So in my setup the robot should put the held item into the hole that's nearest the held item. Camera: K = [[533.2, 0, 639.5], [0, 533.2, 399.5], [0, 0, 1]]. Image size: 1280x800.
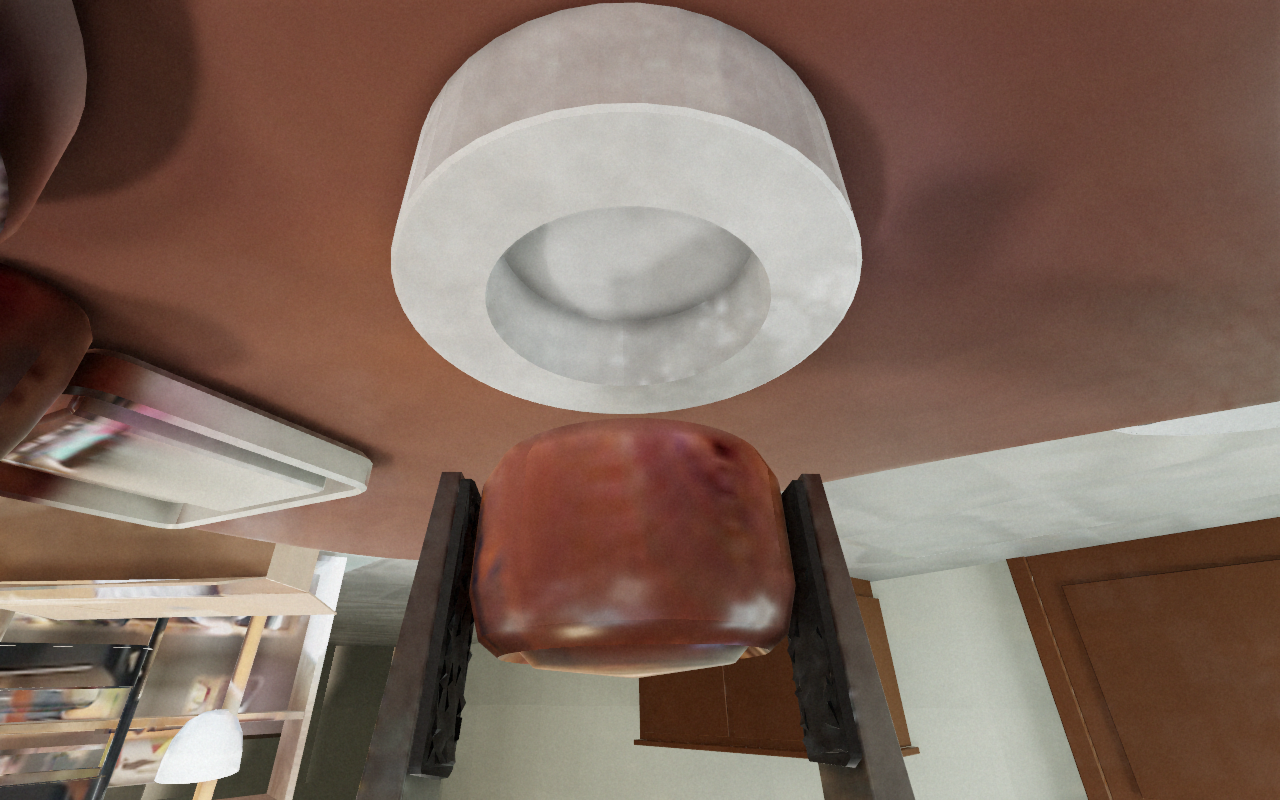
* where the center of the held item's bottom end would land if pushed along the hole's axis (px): [628, 338]
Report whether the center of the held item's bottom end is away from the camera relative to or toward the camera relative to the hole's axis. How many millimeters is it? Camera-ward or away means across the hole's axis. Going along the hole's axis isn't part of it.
away, 9.7 mm
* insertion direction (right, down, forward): [-0.02, -0.88, 0.47]
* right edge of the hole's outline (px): [767, 314]
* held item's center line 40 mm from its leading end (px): [634, 664]
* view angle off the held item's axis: 69°
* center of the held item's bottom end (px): [631, 478]
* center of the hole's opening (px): [629, 316]
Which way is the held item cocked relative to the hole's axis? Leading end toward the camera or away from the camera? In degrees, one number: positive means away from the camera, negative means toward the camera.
1
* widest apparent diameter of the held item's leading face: 271 px
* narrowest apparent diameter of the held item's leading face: 102 px
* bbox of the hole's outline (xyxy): [485, 206, 771, 385]
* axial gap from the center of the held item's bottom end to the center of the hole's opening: 40.9 mm
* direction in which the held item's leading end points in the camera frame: [-0.02, -0.87, 0.50]
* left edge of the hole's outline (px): [489, 318]
